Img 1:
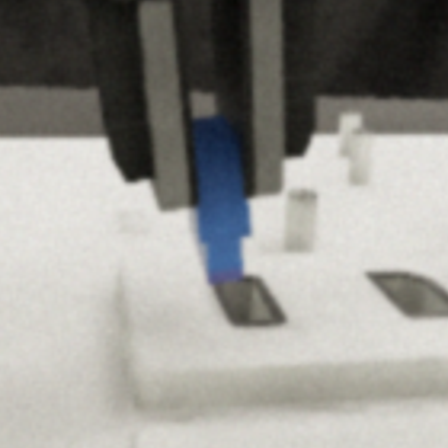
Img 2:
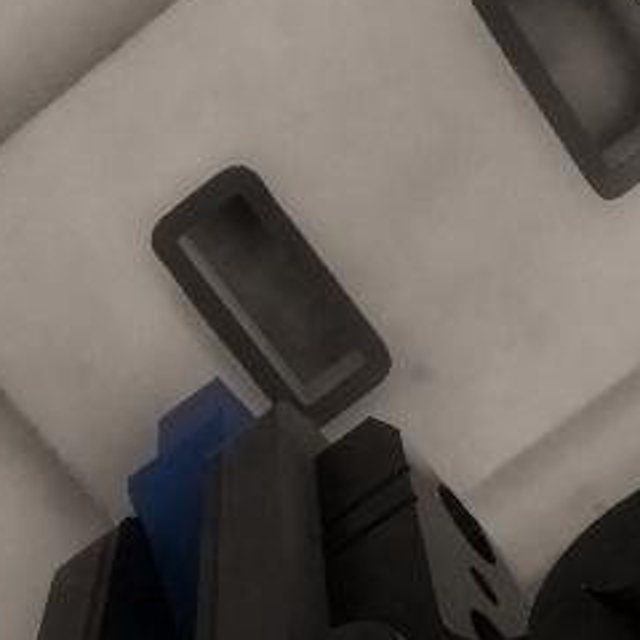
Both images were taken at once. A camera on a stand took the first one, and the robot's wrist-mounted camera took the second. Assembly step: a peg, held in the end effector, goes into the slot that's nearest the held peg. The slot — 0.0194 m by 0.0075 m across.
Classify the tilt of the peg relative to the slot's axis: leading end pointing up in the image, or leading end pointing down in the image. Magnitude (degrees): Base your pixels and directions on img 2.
Up, 15 degrees
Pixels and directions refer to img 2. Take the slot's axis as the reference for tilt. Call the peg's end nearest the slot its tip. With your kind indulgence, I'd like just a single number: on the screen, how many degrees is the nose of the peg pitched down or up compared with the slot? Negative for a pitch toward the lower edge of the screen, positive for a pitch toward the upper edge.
+15°
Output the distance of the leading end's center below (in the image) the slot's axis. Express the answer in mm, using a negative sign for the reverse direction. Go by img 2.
+12.1
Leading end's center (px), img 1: [215, 253]
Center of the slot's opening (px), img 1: [246, 298]
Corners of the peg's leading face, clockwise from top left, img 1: [189, 229], [220, 224], [243, 279], [208, 285]
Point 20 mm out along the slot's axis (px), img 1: [250, 206]
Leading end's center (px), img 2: [257, 470]
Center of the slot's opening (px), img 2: [273, 303]
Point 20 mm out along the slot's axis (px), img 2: [274, 341]
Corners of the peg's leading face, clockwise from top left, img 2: [157, 419], [216, 374], [350, 518], [294, 557]
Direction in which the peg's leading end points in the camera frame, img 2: [-0.14, -0.59, 0.79]
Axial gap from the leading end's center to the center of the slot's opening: 13.7 mm
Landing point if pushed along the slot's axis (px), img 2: [258, 433]
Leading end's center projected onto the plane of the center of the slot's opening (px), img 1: [212, 319]
